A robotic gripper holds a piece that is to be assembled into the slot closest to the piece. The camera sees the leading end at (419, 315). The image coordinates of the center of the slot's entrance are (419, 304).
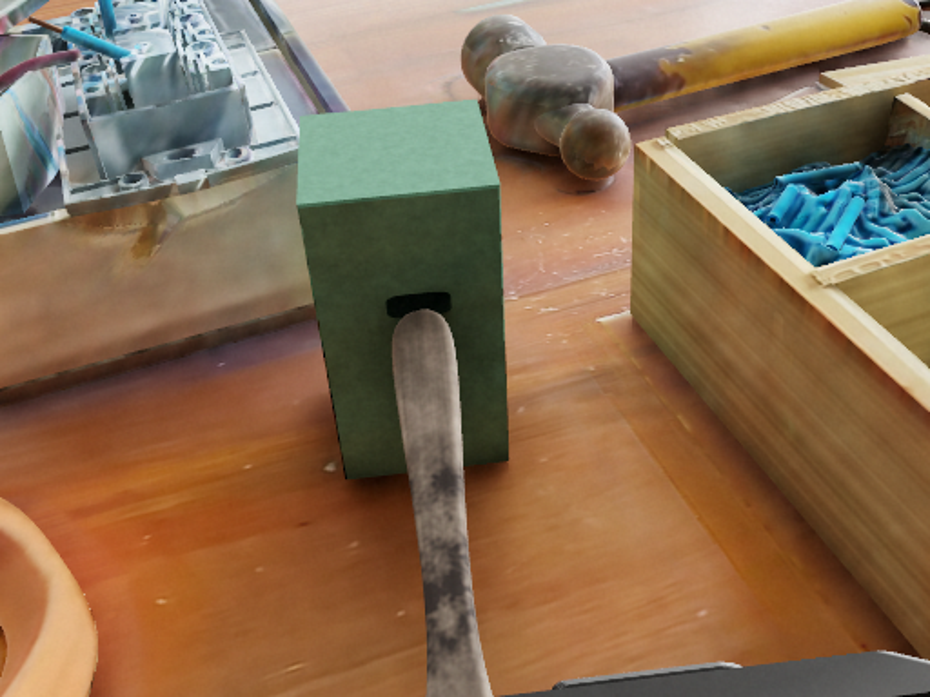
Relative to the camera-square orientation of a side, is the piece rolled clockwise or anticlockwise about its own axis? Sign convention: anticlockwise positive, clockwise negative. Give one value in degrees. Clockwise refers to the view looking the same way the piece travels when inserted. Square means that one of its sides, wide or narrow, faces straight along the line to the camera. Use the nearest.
9.9

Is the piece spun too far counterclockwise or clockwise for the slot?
Counterclockwise

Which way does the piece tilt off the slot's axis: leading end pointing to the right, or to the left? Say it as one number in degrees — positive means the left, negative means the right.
-0.9

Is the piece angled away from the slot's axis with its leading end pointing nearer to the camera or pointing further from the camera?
Nearer

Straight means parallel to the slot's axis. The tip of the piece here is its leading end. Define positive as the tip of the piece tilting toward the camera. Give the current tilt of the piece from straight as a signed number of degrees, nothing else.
8.4

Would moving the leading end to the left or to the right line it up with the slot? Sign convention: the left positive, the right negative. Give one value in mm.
-0.2
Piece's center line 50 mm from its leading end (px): (438, 498)
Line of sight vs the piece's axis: 45.3 degrees
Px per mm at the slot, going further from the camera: 3.5
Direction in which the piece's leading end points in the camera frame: [-0.10, -0.73, 0.68]
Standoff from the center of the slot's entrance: 4.1 mm
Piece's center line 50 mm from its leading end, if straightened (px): (439, 473)
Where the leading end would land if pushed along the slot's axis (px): (418, 305)
